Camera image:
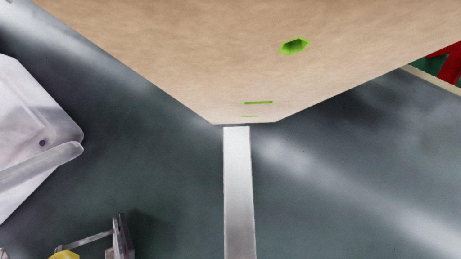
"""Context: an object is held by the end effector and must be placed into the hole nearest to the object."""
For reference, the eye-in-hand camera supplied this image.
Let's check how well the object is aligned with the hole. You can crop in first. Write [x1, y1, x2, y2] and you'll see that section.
[170, 60, 340, 230]
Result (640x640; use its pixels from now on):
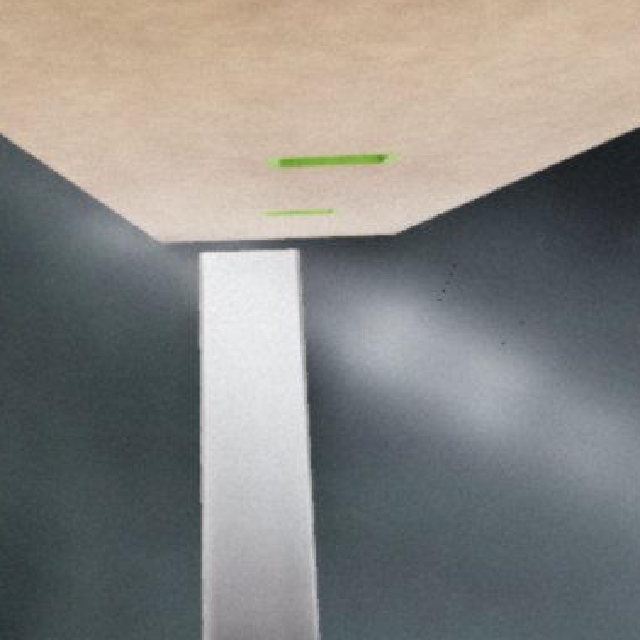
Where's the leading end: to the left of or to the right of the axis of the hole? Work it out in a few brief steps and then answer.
Leading end at (249, 252), hole at (332, 161)
Gap along the axis ≈ 9.0 mm
Pushed straight in, it lands at (245, 148)
Its miss has a component of 86.2 px to the left
Scale that way ≈ 11.1 px/mm
Offset = 86.2 / 11.1 = 7.8 mm
Final answer: left
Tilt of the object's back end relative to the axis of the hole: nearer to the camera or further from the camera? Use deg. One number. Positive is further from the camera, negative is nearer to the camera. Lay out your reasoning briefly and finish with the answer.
If it were straight, the object would be seen about 85° from end-on
It's seen about 82° from end-on
Its back end leans 85 - 82 = 3° nearer to the camera, so its leading end points further from the camera
Final answer: -3
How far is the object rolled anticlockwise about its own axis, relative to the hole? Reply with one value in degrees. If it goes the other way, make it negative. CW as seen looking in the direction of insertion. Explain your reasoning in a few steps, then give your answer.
Across its leading end, its midline runs from (199, 253) to (299, 250)
Matched to the hole, that would run from (199, 253) to (299, 251)
So it's rolled about 2° anticlockwise
Final answer: +2
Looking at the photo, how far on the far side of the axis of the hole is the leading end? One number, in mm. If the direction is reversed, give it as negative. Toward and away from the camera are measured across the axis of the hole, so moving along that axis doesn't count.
-6.9
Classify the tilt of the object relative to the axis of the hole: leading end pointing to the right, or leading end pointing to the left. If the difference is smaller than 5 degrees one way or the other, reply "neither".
neither
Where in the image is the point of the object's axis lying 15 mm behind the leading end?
(253, 433)
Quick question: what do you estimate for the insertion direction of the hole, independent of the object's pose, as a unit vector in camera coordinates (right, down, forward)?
[-0.03, -1.00, 0.07]
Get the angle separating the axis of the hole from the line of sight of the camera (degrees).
77
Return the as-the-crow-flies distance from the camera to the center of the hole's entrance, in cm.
5.8 cm
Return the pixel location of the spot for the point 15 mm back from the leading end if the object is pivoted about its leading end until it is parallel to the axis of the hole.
(256, 431)
